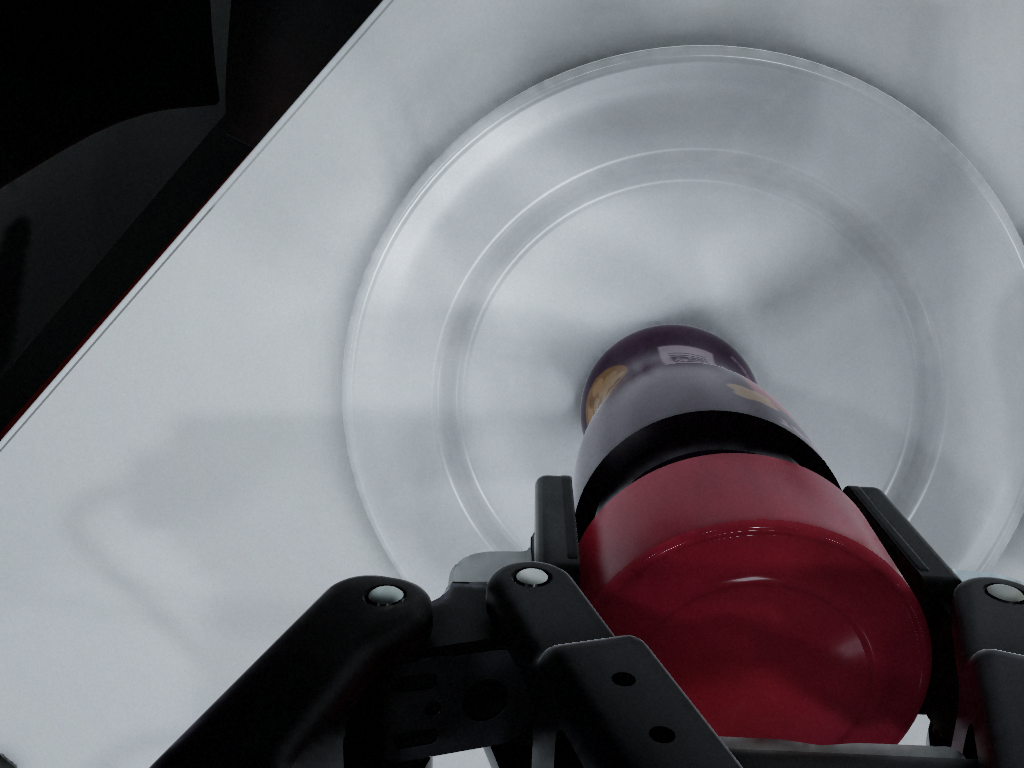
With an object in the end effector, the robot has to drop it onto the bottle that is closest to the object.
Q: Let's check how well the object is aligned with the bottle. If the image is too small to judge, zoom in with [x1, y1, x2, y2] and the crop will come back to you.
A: [510, 268, 1010, 768]
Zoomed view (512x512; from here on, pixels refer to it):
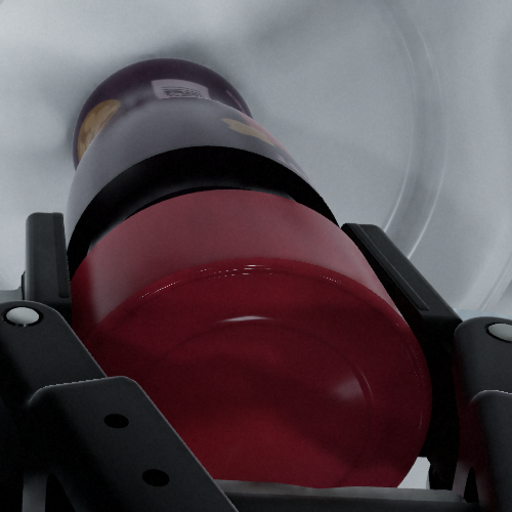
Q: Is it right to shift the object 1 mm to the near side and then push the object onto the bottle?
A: Not yet. Tilt the object's tail end 9° to the near side, pivoting on its leading end. Then make that move, and slide it straight on.
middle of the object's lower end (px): (217, 331)
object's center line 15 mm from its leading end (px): (236, 392)
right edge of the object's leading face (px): (378, 290)
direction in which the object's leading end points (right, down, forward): [0.04, -0.37, 0.93]
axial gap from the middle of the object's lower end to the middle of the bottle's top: 6 mm
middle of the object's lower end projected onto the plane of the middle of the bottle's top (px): (212, 314)
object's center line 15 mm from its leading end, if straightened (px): (232, 378)
